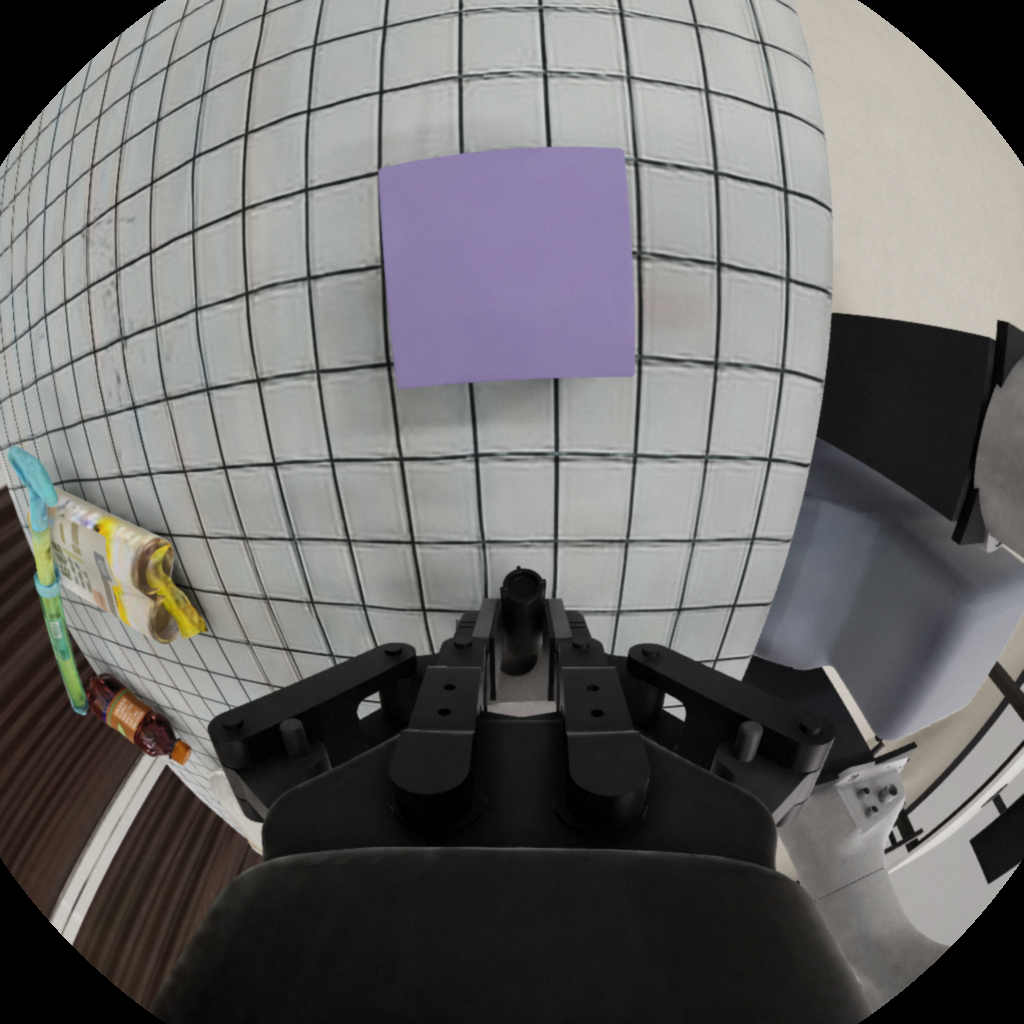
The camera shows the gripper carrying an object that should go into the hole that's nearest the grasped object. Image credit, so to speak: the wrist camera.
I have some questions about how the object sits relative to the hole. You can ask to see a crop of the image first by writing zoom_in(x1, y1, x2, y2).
zoom_in(470, 560, 600, 690)
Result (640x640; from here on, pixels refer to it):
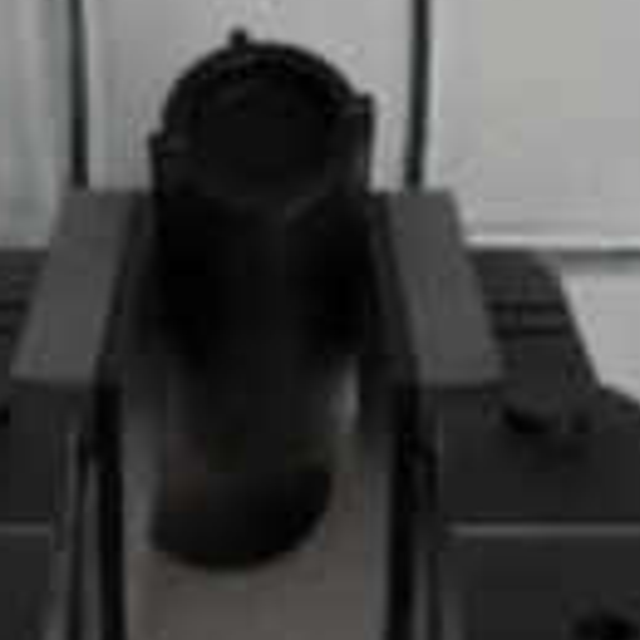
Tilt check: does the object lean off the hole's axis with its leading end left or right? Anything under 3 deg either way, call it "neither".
Left
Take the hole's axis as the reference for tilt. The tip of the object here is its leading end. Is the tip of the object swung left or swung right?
It's swung left.
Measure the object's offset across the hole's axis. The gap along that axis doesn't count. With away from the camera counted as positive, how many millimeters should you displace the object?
-1.3 mm
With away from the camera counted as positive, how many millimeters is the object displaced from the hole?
1.3 mm
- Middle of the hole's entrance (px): (227, 473)
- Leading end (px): (261, 393)
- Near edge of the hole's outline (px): (244, 570)
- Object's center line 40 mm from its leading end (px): (262, 136)
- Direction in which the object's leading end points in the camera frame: [0.02, 0.68, 0.73]
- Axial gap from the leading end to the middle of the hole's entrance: 12.6 mm
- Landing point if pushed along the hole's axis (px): (270, 452)
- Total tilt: 4 deg
